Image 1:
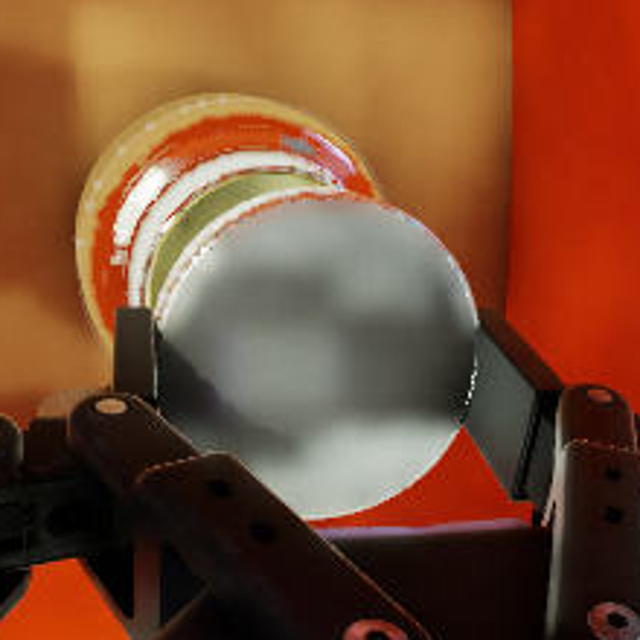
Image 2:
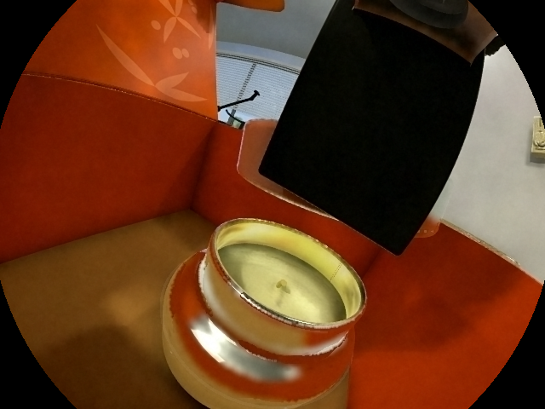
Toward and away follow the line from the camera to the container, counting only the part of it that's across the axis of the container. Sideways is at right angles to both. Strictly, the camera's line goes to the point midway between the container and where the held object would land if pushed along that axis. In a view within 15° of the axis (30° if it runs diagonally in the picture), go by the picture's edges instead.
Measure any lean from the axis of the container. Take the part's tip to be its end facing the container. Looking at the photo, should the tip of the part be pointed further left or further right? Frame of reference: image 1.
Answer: It should be pointed further left.
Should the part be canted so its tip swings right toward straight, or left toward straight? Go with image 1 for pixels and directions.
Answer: Left
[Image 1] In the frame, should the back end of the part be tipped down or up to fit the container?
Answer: down
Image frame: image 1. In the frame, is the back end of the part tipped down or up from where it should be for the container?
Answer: up
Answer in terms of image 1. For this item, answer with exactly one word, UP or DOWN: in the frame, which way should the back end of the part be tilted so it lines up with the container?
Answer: DOWN
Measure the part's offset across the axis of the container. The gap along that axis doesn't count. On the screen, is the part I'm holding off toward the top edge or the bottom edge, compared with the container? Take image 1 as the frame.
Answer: bottom
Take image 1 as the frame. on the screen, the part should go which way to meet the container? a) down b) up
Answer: b
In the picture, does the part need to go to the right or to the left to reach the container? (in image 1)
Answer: It needs to go to the left.
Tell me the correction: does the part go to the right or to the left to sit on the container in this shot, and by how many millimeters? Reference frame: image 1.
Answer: To the left, 1.2 millimeters
